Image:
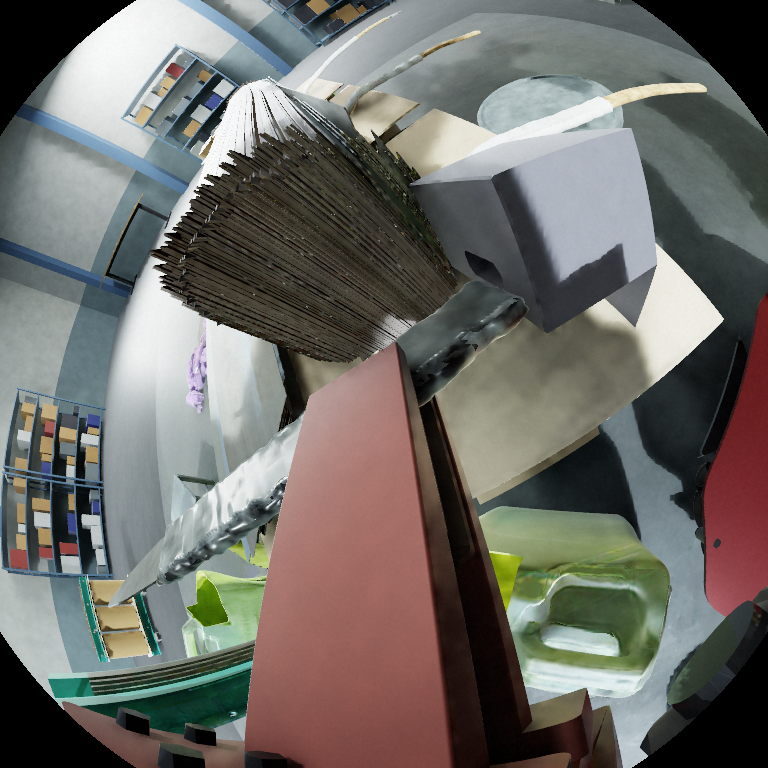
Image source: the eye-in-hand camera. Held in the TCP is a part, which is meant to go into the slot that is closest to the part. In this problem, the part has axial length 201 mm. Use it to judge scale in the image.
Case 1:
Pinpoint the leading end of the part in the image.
[502, 293]
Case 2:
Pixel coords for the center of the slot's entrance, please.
[483, 269]
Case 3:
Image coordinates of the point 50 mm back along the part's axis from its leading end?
[337, 423]
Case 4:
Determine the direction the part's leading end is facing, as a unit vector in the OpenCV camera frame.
[0.79, -0.62, -0.06]
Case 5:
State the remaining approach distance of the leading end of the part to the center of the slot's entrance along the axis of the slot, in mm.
3.2 mm
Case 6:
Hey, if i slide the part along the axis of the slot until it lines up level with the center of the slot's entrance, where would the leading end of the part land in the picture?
[513, 287]
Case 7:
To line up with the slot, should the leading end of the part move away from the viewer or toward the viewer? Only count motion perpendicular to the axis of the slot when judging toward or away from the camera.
Away
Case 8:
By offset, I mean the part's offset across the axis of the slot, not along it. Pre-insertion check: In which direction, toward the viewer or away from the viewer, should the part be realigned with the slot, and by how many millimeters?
Away from the viewer, 14.8 mm
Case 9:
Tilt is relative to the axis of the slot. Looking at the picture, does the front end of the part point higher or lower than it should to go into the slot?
higher
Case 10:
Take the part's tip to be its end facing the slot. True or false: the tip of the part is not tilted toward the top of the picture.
False
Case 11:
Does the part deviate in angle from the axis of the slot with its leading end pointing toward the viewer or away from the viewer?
Away
